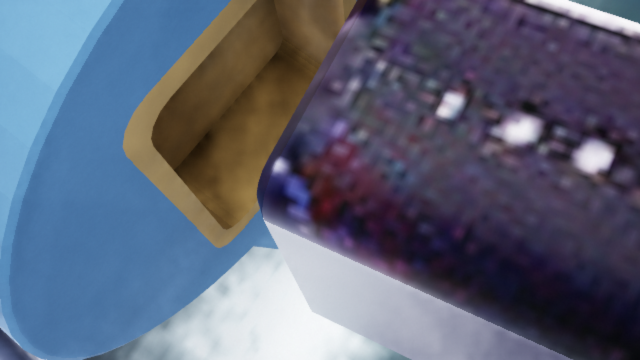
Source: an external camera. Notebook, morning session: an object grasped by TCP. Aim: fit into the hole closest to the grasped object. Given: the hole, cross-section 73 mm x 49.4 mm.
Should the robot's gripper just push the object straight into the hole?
Not yet. Swing the object's tail end 13° down in the image, pivoting on its leading end. Twist it 4° counterclockwise, as seen from its tail end. Shift the object 9.9 mm away from the camera. Then push it straight in.
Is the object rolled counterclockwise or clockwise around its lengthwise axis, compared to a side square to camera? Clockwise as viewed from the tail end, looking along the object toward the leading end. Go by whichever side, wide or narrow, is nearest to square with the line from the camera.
Clockwise
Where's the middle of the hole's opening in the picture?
[271, 104]
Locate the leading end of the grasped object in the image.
[341, 157]
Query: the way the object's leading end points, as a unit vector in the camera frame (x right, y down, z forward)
[-0.89, -0.38, 0.27]
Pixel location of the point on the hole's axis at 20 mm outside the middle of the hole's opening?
[347, 159]
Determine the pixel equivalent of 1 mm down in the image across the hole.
4.8
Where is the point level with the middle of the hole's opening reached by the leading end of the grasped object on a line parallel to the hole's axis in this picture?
[256, 96]
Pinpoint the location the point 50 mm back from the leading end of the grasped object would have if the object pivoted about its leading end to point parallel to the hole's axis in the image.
[568, 321]
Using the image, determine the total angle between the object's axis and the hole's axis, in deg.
13°
